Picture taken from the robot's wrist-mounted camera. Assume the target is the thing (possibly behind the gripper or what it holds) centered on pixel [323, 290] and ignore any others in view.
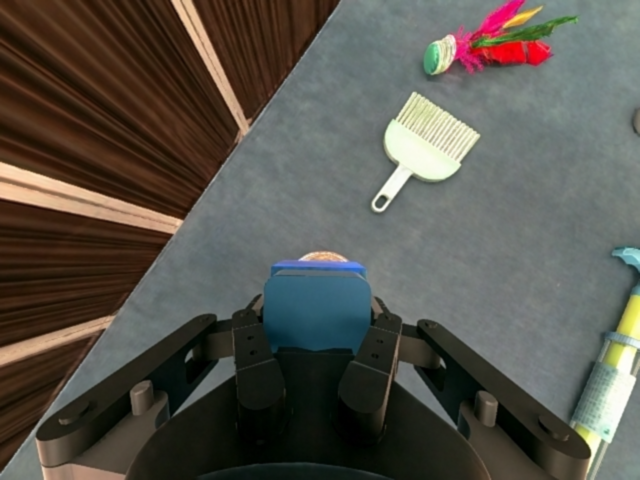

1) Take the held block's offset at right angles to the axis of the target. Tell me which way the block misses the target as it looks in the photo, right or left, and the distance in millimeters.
Left, 3.9 millimeters
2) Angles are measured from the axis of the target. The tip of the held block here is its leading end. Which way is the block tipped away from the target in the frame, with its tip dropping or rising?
rising
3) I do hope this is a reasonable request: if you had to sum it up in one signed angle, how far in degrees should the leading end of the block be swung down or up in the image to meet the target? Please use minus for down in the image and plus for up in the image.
-7°
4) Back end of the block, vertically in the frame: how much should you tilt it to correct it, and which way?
7°, up
